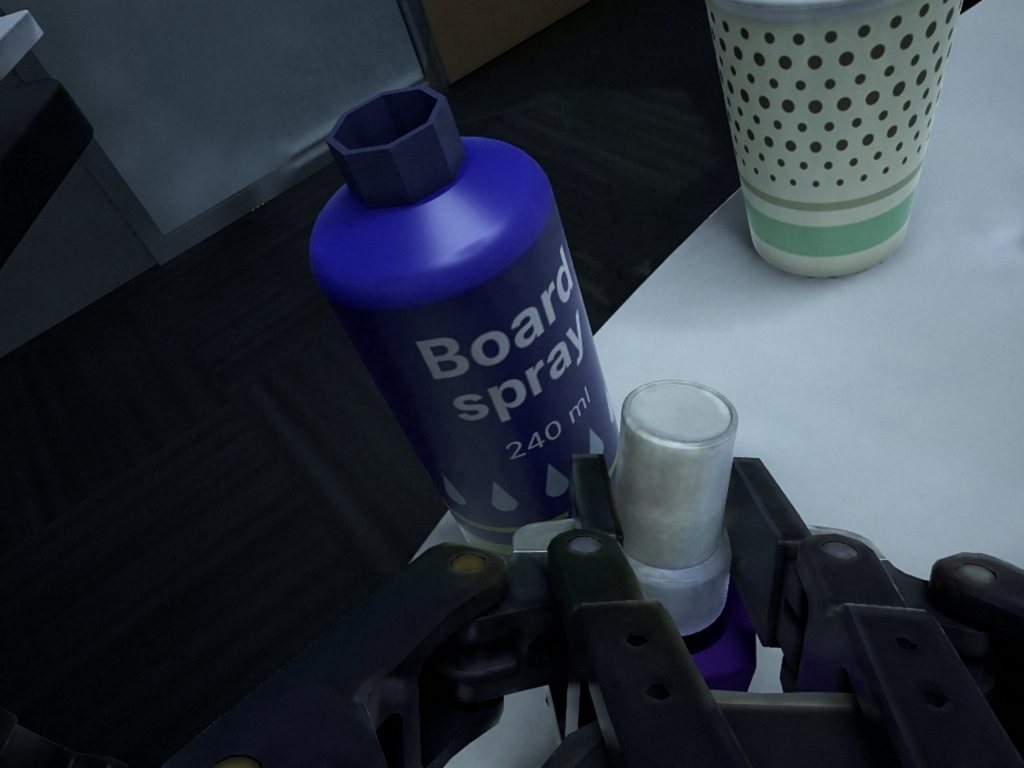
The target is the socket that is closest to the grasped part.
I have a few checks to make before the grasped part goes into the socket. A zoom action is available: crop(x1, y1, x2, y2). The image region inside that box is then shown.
crop(470, 390, 840, 760)
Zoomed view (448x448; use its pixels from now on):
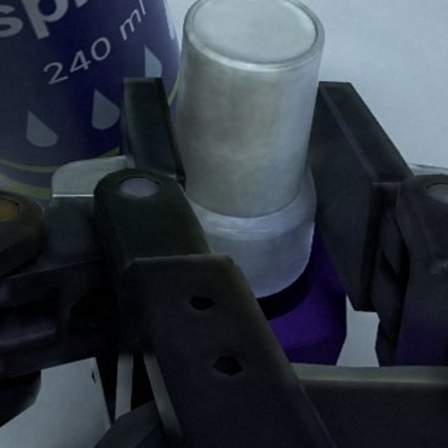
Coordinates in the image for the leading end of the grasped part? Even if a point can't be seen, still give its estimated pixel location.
(227, 235)
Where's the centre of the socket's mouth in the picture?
(229, 250)
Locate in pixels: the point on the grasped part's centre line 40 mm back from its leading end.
(250, 59)
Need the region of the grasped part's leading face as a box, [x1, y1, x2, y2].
[147, 178, 310, 300]
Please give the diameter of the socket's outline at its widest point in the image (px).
174 px
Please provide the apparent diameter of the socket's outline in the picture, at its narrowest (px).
127 px
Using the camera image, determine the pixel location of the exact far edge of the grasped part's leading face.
(240, 180)
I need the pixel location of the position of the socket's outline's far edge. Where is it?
(243, 191)
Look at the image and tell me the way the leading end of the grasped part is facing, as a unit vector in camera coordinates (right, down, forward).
[0.01, 0.83, 0.56]
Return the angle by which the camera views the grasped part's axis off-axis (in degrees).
43 degrees
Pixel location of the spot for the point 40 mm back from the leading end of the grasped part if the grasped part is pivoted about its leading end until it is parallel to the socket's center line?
(267, 63)
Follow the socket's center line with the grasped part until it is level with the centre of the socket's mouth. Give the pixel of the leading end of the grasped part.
(225, 243)
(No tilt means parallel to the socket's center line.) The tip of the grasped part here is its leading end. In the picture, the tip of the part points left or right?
right
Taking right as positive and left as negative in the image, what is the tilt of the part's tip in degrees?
4°
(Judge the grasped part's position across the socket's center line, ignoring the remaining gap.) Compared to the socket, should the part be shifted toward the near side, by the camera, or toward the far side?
Toward the near side, 1 mm.
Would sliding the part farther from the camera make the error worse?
Yes
